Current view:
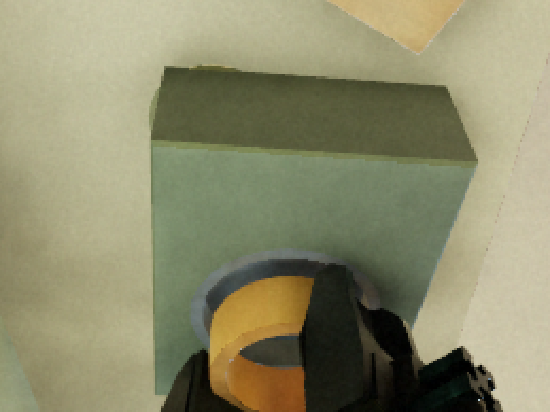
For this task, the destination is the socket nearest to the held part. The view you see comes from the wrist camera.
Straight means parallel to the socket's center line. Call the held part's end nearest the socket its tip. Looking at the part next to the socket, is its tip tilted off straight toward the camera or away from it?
Its tip is tilted off away from the camera.

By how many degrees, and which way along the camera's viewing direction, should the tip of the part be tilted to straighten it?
3° toward the camera

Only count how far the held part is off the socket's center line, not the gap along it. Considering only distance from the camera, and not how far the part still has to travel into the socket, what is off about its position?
It is too far from the camera
